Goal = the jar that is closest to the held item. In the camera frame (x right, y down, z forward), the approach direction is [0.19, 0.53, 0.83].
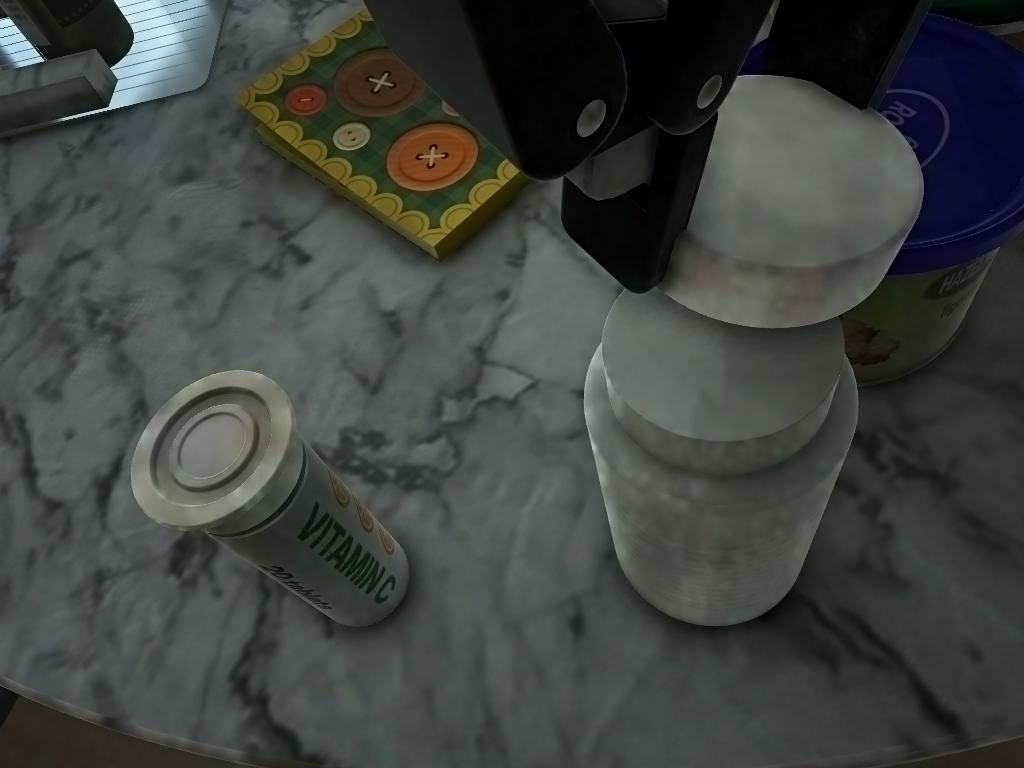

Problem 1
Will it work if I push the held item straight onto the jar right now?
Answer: Not yet. Swing the held item's tail end 9° left and 2° to the near side, pivoting on its lower end. Move the held item 0.0043 m left and 0.0201 m to the near side. Then guide it straight on.
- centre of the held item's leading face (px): (754, 222)
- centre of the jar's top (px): (718, 337)
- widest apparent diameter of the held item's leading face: 272 px
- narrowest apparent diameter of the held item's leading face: 190 px
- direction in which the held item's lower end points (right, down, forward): [0.03, 0.54, 0.84]
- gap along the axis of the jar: 0.0075 m
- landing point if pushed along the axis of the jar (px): (751, 251)
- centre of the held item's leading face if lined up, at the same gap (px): (720, 311)
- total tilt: 9°
